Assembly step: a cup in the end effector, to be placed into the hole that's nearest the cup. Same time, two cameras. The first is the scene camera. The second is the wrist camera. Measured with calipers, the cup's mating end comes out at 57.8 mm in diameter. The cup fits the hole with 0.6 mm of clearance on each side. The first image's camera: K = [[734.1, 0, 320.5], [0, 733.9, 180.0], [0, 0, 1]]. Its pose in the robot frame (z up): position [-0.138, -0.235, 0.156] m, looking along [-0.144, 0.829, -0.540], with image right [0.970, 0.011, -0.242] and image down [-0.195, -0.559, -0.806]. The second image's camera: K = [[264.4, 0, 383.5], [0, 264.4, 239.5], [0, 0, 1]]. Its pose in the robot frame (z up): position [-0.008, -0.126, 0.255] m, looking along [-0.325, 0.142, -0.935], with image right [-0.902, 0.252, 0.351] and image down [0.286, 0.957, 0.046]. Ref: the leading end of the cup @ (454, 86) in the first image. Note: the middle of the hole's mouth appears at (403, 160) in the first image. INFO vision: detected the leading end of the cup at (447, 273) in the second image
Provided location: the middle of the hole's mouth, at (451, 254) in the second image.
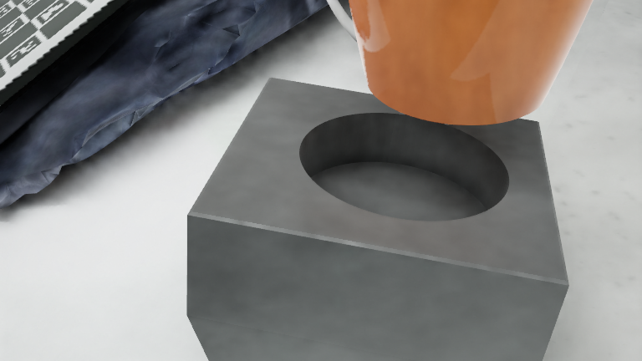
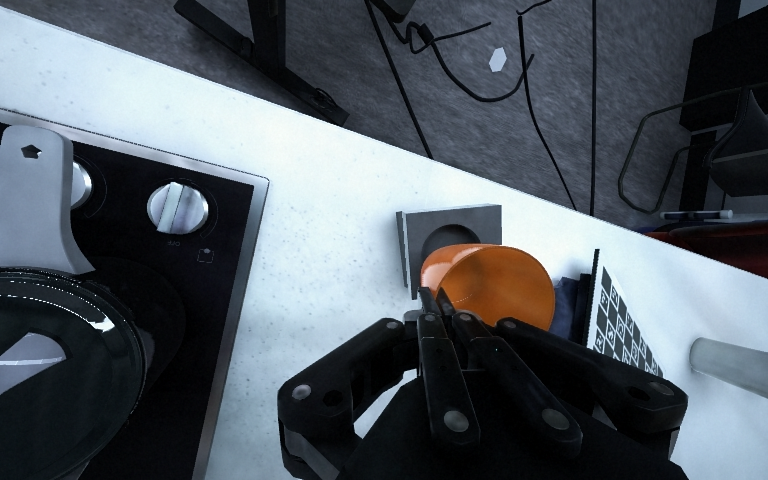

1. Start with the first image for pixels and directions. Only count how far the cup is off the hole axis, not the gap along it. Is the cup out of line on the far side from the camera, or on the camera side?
On the far side from the camera, 11.7 mm.
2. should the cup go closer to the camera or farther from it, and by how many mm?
closer to the camera, 11.7 mm
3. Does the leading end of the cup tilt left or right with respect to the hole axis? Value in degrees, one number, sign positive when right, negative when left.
5.0
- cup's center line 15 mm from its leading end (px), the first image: (460, 35)
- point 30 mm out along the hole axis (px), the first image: (422, 61)
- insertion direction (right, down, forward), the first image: [-0.10, 0.85, 0.52]
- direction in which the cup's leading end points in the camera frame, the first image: [-0.01, 0.85, 0.53]
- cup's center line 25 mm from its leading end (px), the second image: (458, 282)
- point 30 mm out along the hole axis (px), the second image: (462, 263)
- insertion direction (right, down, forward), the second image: [-0.04, -0.18, 0.98]
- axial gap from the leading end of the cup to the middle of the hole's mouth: 19.7 mm
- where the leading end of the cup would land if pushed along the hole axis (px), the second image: (441, 267)
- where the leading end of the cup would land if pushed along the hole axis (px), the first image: (441, 148)
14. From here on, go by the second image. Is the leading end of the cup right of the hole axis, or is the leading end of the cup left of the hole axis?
left
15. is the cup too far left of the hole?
yes
